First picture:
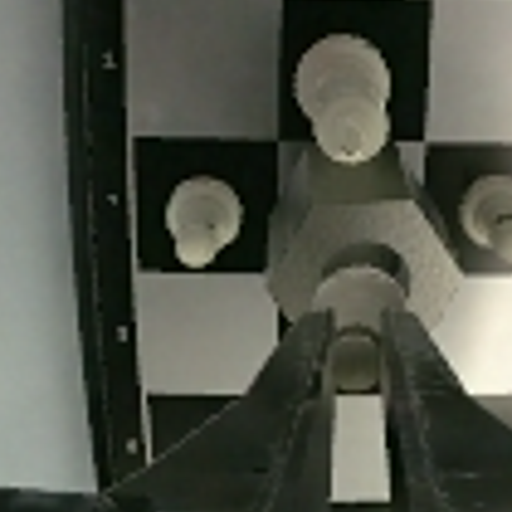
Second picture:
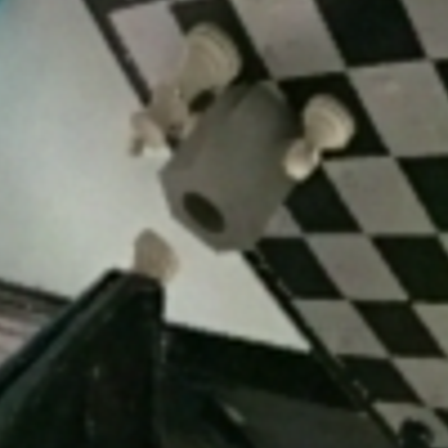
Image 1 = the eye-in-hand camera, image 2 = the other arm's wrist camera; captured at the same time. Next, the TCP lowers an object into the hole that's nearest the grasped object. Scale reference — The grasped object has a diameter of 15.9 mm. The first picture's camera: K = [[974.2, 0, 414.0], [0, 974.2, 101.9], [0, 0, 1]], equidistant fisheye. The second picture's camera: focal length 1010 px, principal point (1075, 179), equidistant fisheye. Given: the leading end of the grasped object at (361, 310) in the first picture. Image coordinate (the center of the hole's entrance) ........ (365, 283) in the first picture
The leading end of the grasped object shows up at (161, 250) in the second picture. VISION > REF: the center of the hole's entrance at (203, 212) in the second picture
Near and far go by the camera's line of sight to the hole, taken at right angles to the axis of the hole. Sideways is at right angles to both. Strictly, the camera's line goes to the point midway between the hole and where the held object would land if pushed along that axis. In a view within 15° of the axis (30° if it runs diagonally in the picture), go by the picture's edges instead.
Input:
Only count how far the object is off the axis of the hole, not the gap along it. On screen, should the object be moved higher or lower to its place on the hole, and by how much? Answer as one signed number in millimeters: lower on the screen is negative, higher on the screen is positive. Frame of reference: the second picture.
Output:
-3.9 mm

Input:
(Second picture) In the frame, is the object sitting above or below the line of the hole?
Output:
Above

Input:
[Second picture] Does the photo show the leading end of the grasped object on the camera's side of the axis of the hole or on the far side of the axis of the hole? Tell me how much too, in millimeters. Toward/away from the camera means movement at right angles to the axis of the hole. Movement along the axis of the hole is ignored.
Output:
0.3 mm to the far side

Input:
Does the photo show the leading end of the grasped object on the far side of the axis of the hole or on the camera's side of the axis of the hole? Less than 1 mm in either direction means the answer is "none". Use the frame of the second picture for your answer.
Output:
none
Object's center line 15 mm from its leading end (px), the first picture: (356, 348)
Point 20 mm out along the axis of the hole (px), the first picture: (374, 333)
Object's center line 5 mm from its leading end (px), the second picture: (151, 262)
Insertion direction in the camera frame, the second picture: [0.00, -0.67, 0.74]
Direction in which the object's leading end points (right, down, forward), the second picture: [0.12, -0.63, 0.77]
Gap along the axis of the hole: 18.1 mm
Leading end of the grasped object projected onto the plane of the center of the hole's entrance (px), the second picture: (193, 204)
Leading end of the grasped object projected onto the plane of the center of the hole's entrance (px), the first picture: (354, 267)

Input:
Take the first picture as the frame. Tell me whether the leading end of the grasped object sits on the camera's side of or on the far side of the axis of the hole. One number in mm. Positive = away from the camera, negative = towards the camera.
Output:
-3.6

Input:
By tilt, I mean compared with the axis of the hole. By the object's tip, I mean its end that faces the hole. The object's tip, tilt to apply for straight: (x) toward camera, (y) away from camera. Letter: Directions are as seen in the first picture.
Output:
x

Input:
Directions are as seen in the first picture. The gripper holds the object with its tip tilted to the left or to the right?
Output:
The tip is tilted to the right.
